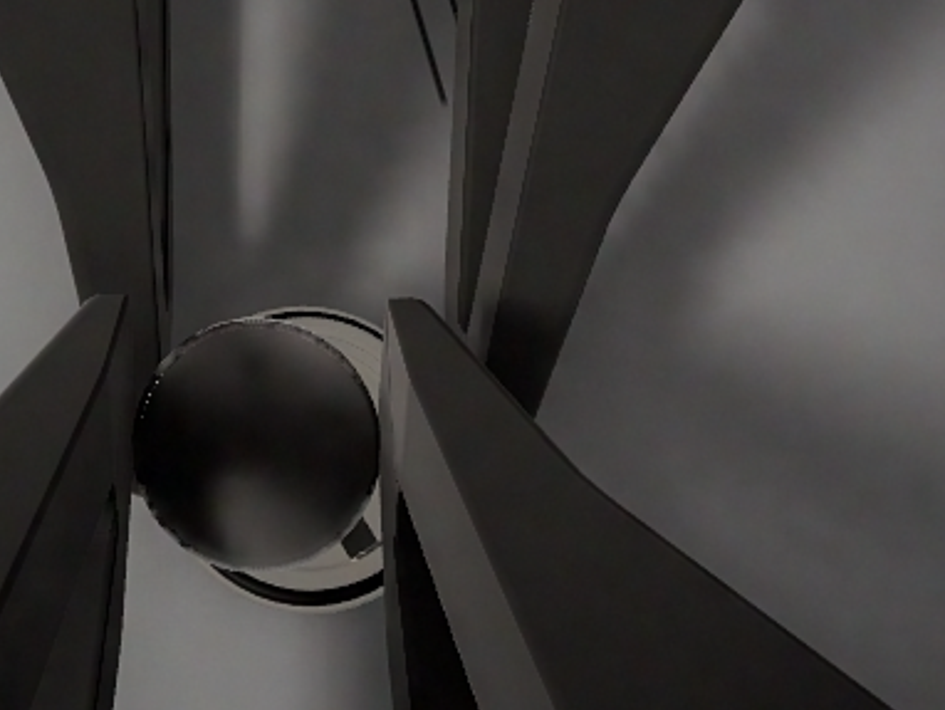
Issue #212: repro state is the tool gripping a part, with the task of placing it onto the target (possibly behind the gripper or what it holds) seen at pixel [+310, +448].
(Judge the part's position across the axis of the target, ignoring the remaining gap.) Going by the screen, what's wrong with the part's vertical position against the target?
It's low
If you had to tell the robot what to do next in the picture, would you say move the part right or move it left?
I'd say move it right.
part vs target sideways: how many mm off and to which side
6 mm, left
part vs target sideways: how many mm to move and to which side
6 mm, right
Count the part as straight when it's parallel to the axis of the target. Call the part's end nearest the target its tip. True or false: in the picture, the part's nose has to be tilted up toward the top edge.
False
